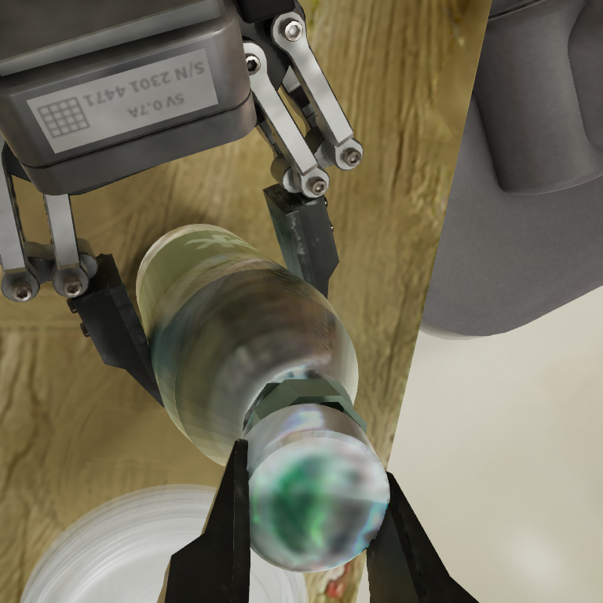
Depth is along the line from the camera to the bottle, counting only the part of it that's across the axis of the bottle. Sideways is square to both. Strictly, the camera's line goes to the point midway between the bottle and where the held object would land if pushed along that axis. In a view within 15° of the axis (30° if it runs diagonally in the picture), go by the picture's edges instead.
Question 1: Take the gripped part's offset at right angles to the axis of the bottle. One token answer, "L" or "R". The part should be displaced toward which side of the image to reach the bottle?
R
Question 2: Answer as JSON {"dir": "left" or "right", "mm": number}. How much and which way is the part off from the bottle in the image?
{"dir": "left", "mm": 4.8}
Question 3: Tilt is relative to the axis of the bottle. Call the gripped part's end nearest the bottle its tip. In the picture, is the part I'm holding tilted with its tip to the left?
No
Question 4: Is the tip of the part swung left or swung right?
It's swung right.
